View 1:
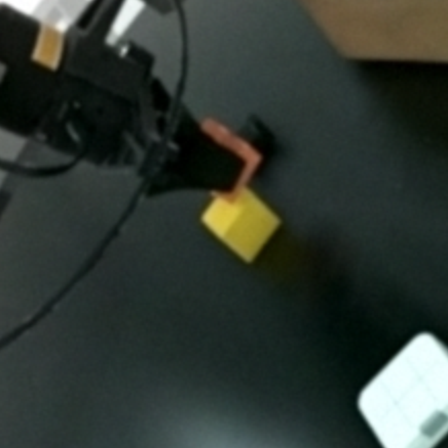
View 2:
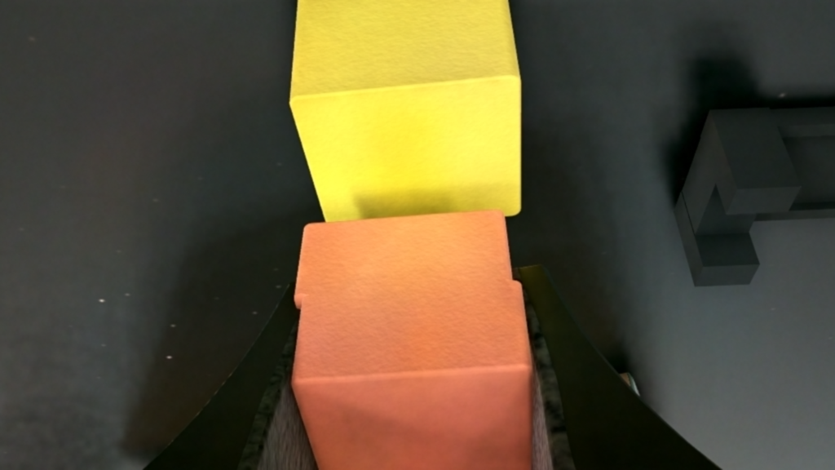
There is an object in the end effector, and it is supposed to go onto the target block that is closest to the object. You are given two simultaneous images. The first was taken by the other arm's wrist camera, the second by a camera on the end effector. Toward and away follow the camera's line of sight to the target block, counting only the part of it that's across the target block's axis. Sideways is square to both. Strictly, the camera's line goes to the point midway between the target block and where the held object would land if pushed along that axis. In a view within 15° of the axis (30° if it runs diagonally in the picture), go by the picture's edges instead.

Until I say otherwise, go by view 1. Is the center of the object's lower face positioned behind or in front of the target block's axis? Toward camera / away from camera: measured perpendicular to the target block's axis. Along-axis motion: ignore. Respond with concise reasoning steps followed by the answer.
View 1: leading end at [237, 172], target block at [226, 206]
View 2: leading end at [413, 287], target block at [414, 162]
Let g be the gap along the axis, d the offset away from view 1's camera, and s the offset downward in view 1
s ≈ -20.0 mm
In view 1 it looks 8.6 mm out along the axis: 0.85 g + 0.53 d + 0.01 s = 8.6
In view 2 it looks -1.2 mm across the axis (right is positive): 1.0 d - 0.05 s = -1.2
Solving: g = 11.7 mm, d = -2.2 mm
So: in front
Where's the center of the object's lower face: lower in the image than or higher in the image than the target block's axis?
higher
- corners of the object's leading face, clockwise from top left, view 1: [242, 140], [262, 156], [232, 206], [214, 188]
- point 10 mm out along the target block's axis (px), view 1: [217, 197]
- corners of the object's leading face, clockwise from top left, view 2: [303, 221], [503, 206], [508, 344], [337, 356]
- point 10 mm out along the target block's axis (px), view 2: [416, 209]
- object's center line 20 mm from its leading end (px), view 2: [413, 378]
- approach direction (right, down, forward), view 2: [-0.04, -0.80, 0.60]
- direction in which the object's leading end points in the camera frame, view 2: [0.00, -0.68, 0.74]
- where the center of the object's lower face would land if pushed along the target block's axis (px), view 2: [411, 235]
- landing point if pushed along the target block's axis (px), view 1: [247, 183]
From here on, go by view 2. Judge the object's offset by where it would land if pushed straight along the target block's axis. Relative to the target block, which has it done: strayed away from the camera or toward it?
away
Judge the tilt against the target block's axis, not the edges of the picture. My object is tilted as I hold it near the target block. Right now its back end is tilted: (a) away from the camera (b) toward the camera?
b
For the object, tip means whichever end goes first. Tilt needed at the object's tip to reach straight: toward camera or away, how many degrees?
Toward, 11°
